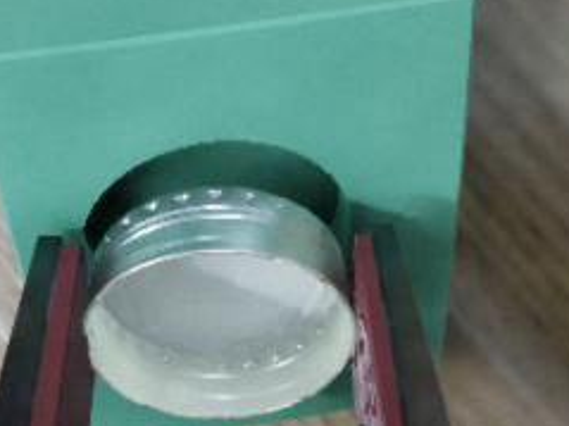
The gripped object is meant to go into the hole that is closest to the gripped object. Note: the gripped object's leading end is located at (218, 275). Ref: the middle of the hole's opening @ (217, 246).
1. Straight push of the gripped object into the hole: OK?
No. Tilt the gripped object's back end 6.7° right, pivoting on its leading end. Shift the gripped object 3.9 mm toward the camera. Then slide it straight in.
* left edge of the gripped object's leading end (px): (94, 284)
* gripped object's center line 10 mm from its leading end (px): (218, 325)
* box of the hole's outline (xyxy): [81, 141, 350, 333]
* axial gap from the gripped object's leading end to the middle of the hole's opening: 2.4 mm
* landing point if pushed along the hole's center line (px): (216, 264)
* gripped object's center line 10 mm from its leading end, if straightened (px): (226, 324)
